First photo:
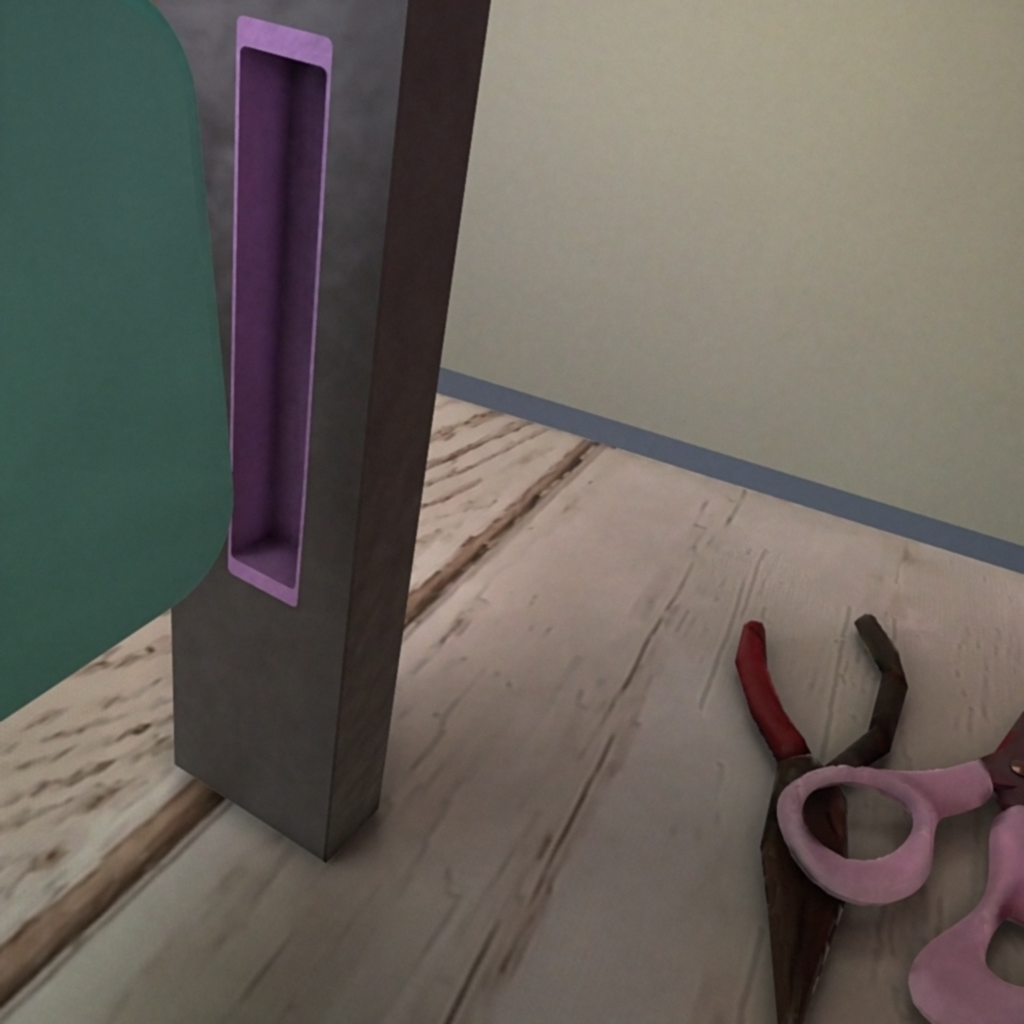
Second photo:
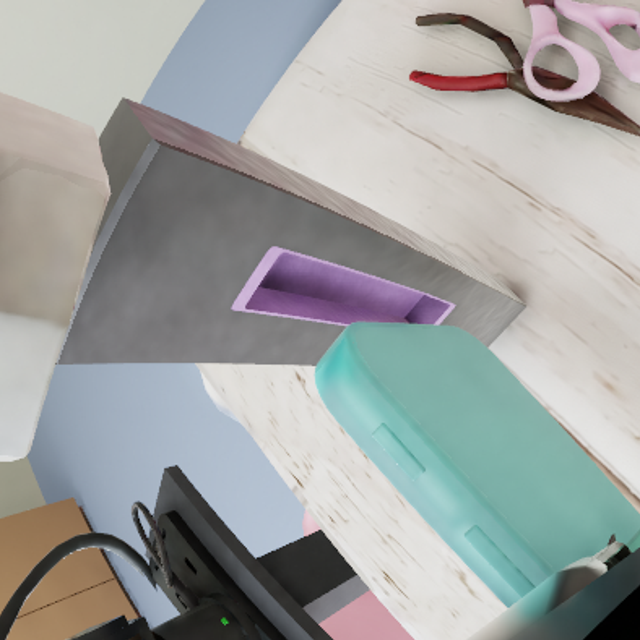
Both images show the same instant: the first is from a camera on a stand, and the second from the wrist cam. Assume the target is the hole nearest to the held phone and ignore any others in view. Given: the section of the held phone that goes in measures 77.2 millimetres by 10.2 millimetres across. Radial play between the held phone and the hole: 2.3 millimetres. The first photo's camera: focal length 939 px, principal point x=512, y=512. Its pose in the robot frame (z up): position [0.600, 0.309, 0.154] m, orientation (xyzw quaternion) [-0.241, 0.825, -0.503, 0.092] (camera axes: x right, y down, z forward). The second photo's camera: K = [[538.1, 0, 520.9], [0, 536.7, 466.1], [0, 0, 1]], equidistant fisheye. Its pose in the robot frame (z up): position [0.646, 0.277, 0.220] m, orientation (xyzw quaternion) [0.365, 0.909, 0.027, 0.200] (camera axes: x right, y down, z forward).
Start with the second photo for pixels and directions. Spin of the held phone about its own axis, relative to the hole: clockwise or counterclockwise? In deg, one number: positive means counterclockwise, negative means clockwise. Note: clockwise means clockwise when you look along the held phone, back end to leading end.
0.3
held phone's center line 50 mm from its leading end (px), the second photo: x=552, y=501
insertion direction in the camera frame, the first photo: [0.49, -0.38, 0.79]
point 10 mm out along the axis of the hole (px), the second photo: x=393, y=328
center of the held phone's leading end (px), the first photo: x=192, y=310
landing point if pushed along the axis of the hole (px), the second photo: x=353, y=284
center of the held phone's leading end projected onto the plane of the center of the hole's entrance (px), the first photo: x=296, y=281
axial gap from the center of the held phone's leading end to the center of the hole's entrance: 20 mm
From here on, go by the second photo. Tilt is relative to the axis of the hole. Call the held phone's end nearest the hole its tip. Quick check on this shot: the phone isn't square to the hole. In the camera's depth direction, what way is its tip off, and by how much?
Toward the camera, 7.3°
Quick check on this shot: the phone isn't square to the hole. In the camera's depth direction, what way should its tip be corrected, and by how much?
Away from the camera, 7.3°
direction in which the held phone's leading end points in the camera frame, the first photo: [0.54, -0.46, 0.70]
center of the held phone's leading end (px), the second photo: x=402, y=338
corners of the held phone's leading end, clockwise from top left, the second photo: x=343, y=318, x=461, y=324, x=436, y=350, x=309, y=361
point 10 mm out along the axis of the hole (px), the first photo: x=223, y=370
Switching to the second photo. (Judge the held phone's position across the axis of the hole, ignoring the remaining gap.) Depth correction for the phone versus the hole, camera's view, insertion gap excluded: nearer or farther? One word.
farther
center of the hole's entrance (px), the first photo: x=271, y=353
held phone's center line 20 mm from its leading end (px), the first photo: x=51, y=366
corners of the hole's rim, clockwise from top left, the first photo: x=240, y=44, x=329, y=68, x=296, y=591, x=230, y=557
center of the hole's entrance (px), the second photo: x=370, y=304
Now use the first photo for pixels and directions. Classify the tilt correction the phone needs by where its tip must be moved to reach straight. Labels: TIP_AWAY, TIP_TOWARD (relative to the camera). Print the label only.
TIP_AWAY
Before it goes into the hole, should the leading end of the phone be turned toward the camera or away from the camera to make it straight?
away
